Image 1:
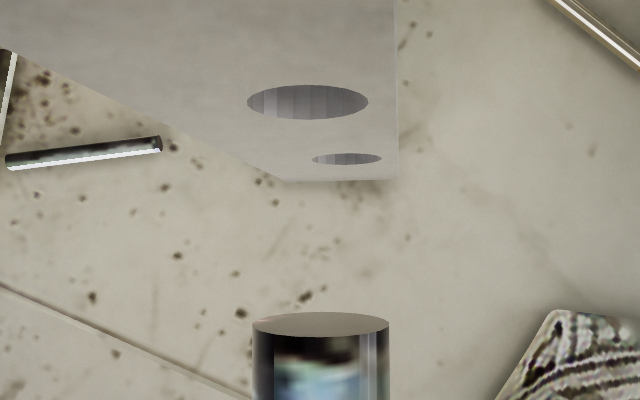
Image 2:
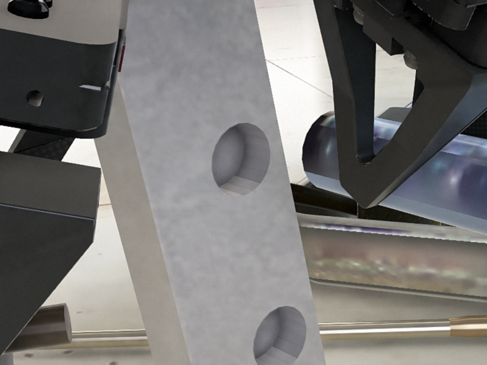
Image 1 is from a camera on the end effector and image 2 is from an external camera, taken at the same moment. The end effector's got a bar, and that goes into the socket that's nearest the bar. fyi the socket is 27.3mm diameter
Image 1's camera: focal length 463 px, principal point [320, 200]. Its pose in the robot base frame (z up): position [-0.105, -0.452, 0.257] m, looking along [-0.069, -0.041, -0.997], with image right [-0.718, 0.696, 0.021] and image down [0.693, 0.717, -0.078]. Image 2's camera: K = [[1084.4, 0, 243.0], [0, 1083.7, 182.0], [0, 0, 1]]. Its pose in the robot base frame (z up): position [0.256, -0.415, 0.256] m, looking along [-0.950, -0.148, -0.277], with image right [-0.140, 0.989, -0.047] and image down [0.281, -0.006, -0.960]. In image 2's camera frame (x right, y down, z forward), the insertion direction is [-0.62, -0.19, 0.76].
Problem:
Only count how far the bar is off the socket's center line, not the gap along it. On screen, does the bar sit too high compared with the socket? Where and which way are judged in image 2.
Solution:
Yes
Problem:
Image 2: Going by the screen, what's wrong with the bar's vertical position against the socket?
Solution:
It's high
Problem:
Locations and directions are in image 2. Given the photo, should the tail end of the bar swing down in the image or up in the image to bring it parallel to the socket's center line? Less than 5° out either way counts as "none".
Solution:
none
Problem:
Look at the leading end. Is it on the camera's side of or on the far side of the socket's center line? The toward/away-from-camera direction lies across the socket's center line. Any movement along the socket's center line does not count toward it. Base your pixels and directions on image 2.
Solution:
Camera's side
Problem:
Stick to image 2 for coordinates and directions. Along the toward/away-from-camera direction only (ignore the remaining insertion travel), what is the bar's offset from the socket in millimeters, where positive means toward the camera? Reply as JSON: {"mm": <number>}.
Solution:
{"mm": 2.2}
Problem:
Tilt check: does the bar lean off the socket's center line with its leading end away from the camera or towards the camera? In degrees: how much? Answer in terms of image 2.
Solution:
0°
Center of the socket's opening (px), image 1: [307, 104]
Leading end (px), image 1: [320, 322]
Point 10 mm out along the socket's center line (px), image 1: [308, 147]
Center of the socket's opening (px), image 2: [241, 159]
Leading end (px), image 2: [332, 150]
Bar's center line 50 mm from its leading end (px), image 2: [446, 177]
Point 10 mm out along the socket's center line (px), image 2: [258, 164]
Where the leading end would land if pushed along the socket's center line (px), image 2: [244, 128]
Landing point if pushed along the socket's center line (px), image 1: [318, 88]
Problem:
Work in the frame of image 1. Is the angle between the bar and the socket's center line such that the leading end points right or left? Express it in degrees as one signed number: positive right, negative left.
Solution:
0
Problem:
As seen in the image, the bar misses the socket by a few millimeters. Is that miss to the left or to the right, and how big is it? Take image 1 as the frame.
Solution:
To the right, 2.3 mm
